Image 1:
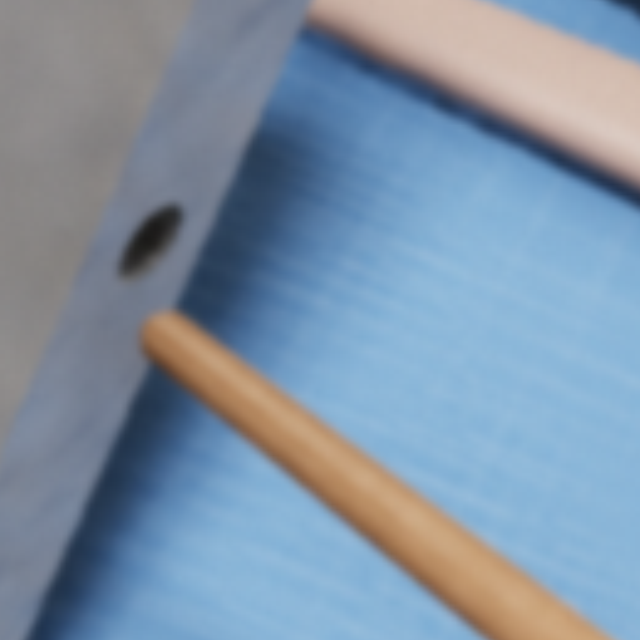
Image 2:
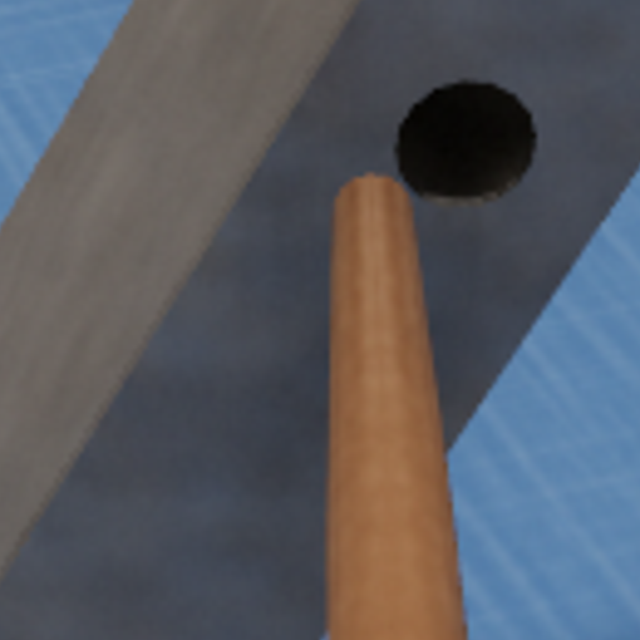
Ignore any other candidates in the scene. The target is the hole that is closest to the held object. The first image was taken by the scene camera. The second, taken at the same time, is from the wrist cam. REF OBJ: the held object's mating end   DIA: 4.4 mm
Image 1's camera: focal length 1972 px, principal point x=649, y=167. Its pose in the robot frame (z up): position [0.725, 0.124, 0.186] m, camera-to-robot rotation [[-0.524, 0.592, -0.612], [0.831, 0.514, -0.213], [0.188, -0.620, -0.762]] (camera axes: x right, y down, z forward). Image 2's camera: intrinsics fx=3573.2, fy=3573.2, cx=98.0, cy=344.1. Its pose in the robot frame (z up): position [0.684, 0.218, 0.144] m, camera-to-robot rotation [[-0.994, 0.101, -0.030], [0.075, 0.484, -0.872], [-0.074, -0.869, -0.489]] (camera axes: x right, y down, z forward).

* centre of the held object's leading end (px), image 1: x=152, y=326
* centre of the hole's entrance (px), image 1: x=150, y=244
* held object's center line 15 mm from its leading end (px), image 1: x=306, y=448
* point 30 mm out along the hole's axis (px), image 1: x=491, y=473
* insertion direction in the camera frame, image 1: [-0.83, -0.51, 0.21]
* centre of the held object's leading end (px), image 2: x=372, y=204
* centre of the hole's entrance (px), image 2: x=465, y=145
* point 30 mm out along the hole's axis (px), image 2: x=588, y=469
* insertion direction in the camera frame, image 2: [-0.08, -0.48, 0.87]
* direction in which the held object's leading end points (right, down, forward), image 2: [0.05, -0.40, 0.91]
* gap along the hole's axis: 0.005 m
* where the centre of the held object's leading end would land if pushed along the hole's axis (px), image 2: x=358, y=160
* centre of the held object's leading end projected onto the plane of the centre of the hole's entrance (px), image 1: x=100, y=291

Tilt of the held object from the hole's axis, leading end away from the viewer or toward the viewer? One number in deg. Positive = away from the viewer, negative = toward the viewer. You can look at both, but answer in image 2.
7

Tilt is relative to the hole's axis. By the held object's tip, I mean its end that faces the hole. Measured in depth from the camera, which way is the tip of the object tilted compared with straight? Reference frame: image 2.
Away from the camera

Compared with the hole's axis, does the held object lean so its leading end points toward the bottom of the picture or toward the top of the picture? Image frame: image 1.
up
